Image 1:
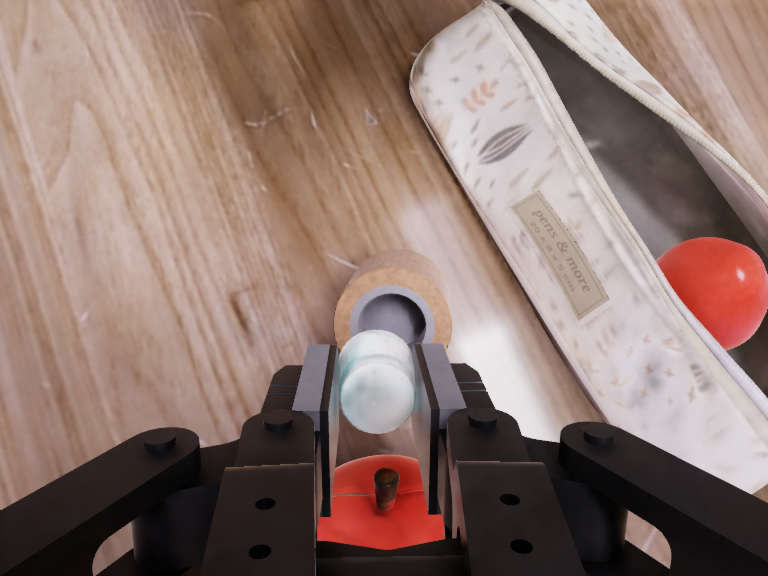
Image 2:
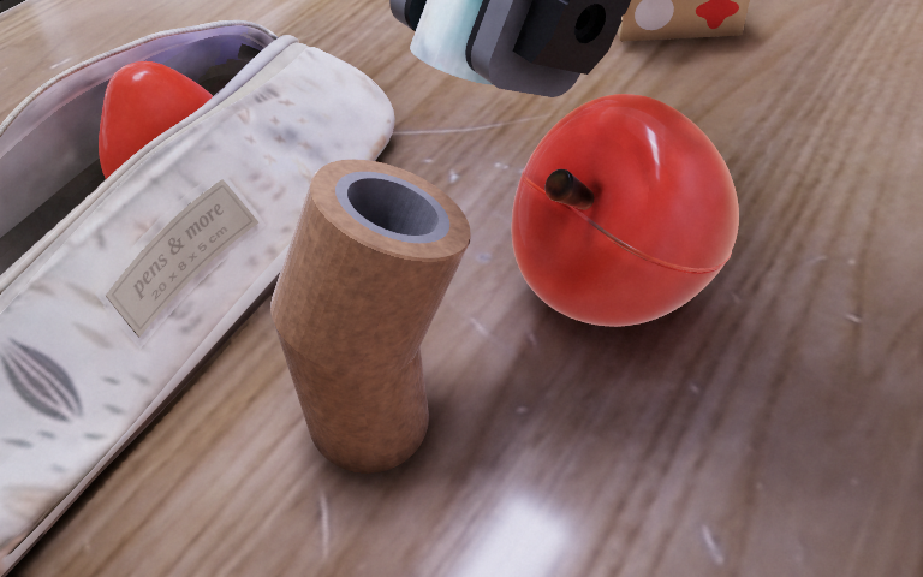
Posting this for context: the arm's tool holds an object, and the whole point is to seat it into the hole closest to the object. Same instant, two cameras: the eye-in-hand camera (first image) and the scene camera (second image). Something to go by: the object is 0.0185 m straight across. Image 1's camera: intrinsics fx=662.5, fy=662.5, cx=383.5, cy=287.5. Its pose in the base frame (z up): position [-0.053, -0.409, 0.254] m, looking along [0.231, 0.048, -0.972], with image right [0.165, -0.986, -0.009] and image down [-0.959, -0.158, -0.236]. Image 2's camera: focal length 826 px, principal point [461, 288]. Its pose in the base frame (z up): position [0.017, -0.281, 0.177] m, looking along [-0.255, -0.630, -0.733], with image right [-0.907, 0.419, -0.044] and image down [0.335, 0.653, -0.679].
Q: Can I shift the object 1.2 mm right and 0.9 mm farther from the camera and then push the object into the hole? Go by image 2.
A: No. That move goes the wrong way. Swing the object's tail end 4° right and 5° closer to the camera, pivoting on its leading end. Move the object 1.2 mm left and 0.9 mm farther from the camera. Then guide it straight in.
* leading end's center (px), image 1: [375, 366]
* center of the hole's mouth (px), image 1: [391, 326]
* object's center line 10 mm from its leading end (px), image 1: [376, 382]
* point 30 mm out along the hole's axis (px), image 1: [383, 361]
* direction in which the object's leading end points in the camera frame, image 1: [-0.03, -0.24, 0.97]
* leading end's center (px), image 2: [458, 63]
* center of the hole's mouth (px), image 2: [393, 205]
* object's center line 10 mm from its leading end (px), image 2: [476, 9]
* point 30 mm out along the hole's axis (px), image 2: [447, 73]
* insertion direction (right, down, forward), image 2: [-0.37, 0.76, 0.54]
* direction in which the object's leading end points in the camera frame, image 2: [-0.32, 0.83, 0.46]
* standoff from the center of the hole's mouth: 32.9 mm
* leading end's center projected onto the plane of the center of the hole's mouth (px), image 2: [398, 210]
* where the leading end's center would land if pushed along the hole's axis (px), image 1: [386, 327]
